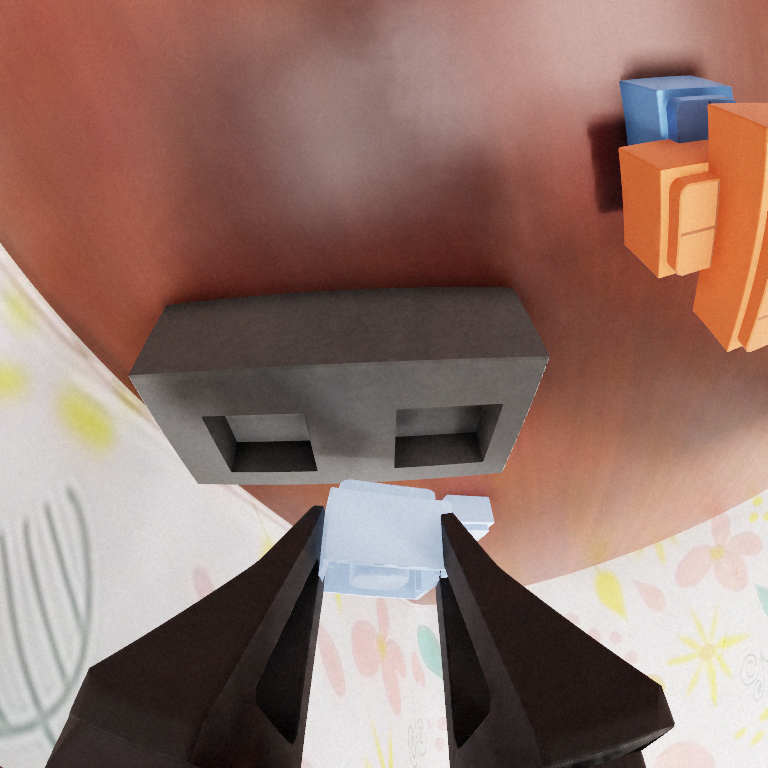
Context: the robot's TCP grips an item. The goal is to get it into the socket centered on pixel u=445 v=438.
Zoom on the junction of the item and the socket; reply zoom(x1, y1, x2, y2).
zoom(190, 330, 570, 710)
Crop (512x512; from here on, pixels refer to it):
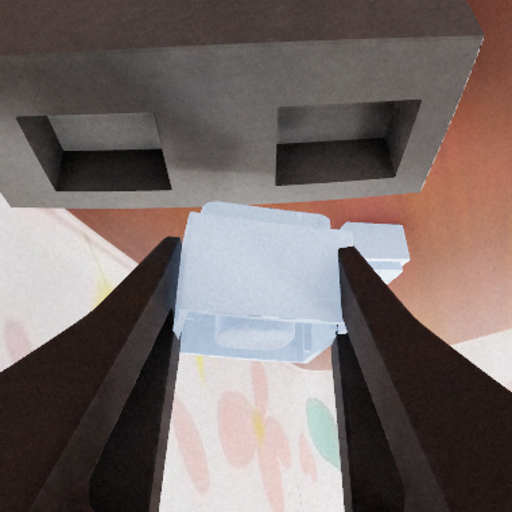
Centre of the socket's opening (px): [343, 146]
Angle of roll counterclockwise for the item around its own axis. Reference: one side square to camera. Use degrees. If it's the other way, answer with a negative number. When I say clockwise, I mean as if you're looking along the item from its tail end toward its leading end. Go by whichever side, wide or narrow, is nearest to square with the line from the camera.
-12
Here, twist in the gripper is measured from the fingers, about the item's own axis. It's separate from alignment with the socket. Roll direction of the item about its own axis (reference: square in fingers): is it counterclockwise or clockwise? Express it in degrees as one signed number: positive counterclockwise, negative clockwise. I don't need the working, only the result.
-13
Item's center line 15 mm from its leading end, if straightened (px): [260, 300]
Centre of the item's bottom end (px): [256, 236]
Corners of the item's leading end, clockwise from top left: [204, 197], [334, 214], [298, 265], [189, 253]
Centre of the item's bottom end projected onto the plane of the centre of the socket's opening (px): [250, 144]
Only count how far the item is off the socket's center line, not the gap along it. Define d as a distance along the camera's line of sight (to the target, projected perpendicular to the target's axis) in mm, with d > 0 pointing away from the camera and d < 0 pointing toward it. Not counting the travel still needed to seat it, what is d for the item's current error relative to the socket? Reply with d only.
-6.2
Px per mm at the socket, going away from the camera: 2.3
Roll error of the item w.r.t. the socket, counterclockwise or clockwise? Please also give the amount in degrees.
13° clockwise
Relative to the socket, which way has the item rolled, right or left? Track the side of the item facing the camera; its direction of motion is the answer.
Right
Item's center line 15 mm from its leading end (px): [254, 300]
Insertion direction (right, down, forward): [-0.06, -0.72, 0.69]
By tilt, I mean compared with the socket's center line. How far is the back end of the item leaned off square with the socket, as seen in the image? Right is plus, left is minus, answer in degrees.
-4°
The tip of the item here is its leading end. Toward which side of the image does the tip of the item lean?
Right
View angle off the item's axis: 63°
